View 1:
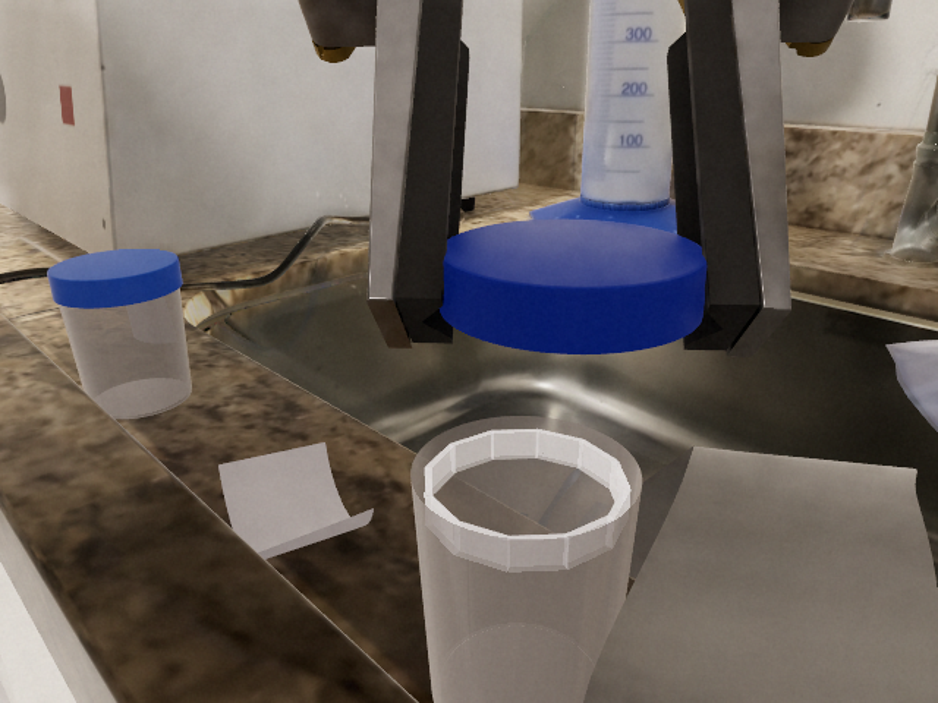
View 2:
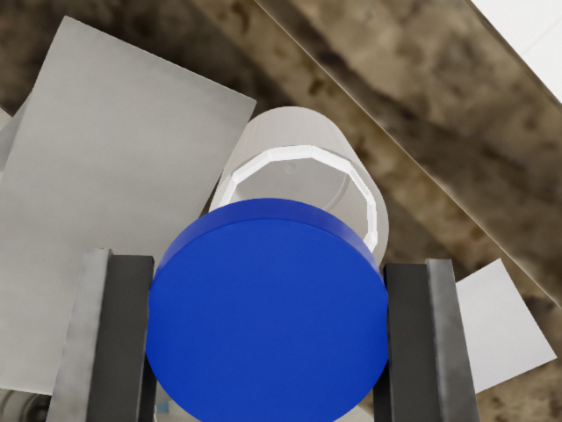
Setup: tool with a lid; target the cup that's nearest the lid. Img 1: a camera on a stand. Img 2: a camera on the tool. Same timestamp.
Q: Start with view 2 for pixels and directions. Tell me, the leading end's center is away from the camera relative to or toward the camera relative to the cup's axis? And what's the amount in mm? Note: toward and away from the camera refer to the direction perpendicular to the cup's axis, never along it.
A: 2.0 mm away

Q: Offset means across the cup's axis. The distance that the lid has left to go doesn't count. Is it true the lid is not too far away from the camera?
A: No

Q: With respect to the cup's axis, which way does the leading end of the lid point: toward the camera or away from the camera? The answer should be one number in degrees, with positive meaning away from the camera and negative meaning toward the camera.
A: 0
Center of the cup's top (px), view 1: (524,477)
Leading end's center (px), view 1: (568,304)
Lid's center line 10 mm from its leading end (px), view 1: (570,248)
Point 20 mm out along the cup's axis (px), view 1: (526,383)
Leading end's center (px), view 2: (268,308)
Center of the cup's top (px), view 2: (297,230)
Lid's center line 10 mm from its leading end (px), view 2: (268,335)
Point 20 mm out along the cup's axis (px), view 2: (301,265)
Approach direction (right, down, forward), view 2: [-0.02, -0.35, 0.94]
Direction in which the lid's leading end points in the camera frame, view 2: [-0.02, -0.35, 0.94]
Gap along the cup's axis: 34.4 mm
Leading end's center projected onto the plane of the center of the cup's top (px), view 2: (268,239)
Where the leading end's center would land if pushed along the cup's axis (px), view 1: (561,471)

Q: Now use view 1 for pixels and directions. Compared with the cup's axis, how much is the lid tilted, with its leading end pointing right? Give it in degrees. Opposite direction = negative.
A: 0
